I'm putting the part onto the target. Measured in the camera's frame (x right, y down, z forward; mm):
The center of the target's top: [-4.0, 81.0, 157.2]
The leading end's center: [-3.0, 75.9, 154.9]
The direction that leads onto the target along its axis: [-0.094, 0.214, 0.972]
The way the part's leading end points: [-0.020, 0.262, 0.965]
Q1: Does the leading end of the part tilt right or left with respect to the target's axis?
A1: Right
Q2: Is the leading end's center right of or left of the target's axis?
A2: Right
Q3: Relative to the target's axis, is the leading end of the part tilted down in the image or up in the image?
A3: Down
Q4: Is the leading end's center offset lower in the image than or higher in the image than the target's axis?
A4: Higher
